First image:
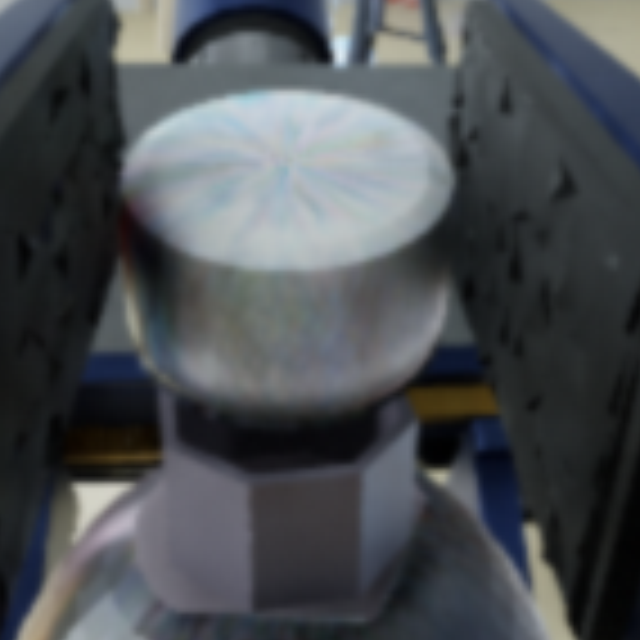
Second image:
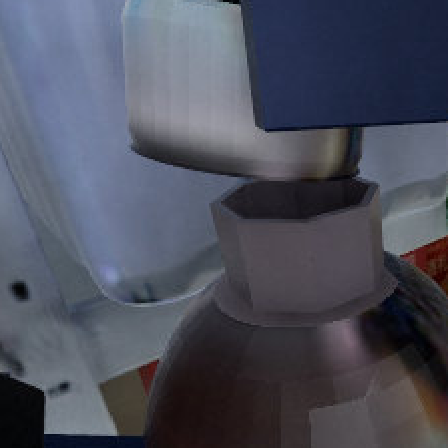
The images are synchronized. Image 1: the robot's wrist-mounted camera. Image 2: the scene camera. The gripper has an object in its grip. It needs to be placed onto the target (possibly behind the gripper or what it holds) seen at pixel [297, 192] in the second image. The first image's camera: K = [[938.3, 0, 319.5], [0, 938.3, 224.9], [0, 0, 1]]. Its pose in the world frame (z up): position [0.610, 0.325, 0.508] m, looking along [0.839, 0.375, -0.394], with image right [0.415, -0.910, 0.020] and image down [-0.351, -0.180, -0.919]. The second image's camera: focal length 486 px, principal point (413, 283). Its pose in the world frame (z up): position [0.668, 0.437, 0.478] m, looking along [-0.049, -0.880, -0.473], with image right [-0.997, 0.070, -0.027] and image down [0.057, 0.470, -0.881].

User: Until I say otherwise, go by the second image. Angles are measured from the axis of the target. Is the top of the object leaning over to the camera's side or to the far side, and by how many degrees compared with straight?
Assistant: To the far side, 2.7 degrees.
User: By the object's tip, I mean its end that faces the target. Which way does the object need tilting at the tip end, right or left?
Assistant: Right
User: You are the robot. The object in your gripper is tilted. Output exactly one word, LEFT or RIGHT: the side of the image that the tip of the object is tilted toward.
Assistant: LEFT
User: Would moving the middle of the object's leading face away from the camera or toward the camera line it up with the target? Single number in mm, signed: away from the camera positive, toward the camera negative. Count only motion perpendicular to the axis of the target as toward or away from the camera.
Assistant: +1.3
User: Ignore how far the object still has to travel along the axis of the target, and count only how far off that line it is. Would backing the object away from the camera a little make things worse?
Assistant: No
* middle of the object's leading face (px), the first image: (286, 312)
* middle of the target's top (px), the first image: (284, 400)
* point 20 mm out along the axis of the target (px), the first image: (285, 216)
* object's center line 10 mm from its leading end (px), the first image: (286, 234)
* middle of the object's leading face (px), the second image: (252, 155)
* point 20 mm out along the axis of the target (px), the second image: (277, 55)
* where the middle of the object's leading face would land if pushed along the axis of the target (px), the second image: (260, 199)
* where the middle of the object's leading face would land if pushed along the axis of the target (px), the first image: (286, 369)
